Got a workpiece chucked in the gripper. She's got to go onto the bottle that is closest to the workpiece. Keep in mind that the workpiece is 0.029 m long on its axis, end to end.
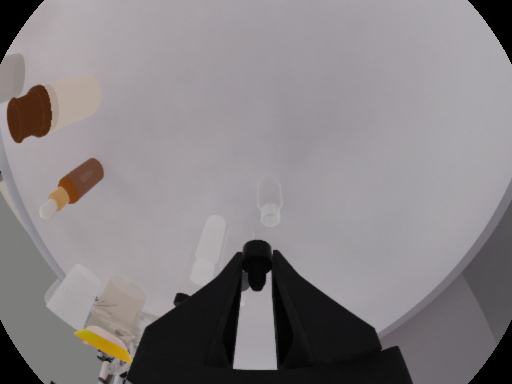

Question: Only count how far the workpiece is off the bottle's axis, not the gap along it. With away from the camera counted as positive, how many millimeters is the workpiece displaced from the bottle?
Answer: 7.2 mm

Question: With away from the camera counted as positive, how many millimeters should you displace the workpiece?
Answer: -7.2 mm

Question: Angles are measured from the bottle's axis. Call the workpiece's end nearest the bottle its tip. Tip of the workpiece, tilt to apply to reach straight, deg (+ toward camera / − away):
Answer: 3°

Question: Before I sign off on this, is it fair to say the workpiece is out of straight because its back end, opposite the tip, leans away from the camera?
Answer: No

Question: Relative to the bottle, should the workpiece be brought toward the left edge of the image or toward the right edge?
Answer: It should be brought toward the right edge.

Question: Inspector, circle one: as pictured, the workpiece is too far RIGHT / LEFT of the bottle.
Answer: Left

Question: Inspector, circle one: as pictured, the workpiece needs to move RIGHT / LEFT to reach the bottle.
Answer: Right
